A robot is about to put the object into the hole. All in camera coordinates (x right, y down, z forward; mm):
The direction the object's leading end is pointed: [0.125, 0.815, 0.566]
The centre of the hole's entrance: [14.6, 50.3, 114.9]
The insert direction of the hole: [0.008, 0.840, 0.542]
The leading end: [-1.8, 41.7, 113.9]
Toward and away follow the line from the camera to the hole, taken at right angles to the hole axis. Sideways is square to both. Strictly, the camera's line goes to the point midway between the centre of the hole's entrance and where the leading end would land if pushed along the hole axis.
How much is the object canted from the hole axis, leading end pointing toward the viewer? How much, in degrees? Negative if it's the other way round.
-2

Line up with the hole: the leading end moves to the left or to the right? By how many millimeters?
16.6 mm right

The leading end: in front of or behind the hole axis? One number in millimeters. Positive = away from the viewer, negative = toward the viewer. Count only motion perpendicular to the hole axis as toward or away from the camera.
2.4

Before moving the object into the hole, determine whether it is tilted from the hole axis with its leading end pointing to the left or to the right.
Right
